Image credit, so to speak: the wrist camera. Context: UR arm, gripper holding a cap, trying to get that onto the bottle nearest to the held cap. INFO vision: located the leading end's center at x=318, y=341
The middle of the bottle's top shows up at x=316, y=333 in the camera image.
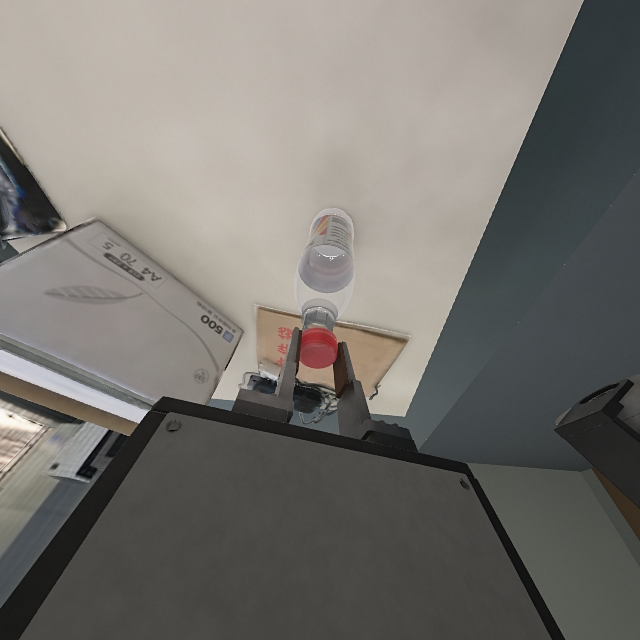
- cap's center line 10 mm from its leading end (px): x=317, y=349
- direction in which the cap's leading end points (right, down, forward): [0.05, -0.63, 0.77]
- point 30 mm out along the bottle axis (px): x=312, y=362
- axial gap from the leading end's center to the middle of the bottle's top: 5.3 mm
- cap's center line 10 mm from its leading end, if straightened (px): x=316, y=350
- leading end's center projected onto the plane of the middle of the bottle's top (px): x=318, y=336
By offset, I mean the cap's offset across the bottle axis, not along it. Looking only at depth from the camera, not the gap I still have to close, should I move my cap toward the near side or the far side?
Toward the near side.
